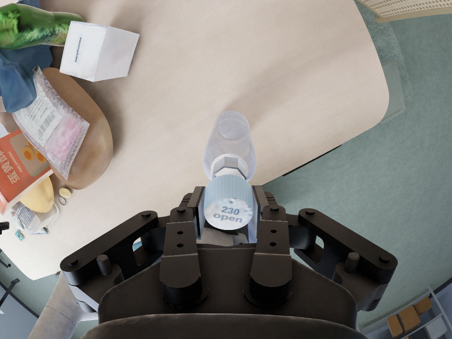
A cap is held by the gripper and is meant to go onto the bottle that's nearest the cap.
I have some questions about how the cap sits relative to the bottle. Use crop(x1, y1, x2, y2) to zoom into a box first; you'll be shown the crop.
crop(180, 130, 280, 230)
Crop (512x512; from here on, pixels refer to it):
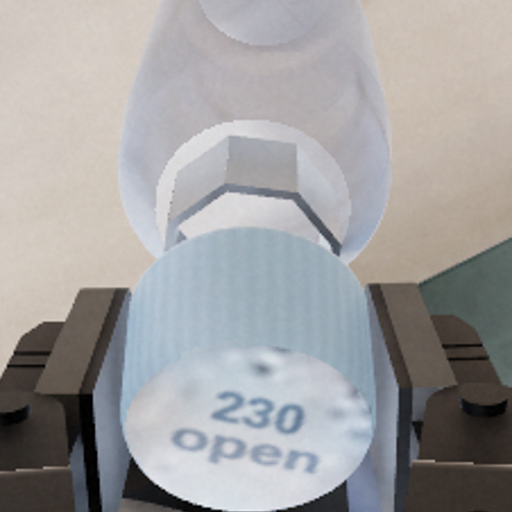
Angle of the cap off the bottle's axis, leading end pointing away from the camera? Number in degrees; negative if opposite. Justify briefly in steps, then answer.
If it were straight, the cap would be seen about 32° from end-on
It's seen about 41° from end-on
Its tail end leans 41 - 32 = 9° away from the camera, so its leading end points toward the camera
Answer: -9
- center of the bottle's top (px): (249, 265)
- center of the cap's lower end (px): (248, 319)
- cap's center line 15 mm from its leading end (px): (248, 394)
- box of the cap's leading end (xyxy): [128, 223, 369, 402]
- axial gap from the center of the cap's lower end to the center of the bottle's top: 15.4 mm
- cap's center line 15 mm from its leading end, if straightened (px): (245, 380)
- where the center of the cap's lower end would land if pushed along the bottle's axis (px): (251, 265)
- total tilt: 9 deg
